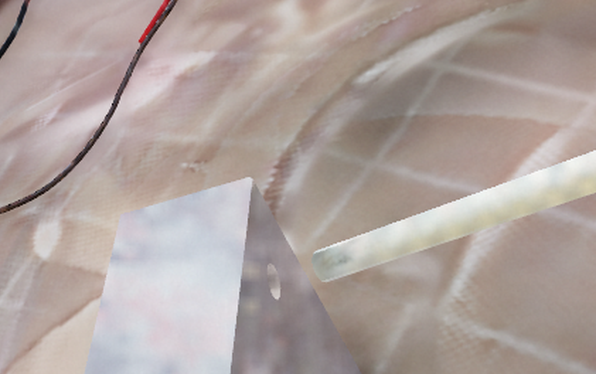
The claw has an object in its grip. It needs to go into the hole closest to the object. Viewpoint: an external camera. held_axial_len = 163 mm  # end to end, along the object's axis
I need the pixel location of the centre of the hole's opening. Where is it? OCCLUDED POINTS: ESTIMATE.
(273, 281)
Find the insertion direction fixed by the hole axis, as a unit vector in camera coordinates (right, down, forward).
[-0.86, 0.20, 0.47]
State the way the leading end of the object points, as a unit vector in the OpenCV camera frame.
[-0.72, 0.28, 0.64]
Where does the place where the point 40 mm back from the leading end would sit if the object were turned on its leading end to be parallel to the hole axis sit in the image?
(544, 213)
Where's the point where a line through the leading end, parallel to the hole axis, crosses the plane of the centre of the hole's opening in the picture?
(273, 278)
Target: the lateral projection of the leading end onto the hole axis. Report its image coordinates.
(321, 269)
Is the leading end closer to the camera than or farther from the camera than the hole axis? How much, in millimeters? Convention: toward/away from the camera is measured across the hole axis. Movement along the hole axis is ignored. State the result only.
0 mm
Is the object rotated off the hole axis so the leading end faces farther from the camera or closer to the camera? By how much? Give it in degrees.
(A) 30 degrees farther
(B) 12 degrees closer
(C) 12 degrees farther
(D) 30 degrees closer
C
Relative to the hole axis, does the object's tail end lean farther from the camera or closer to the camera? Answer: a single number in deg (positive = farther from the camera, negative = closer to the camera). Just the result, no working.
-12
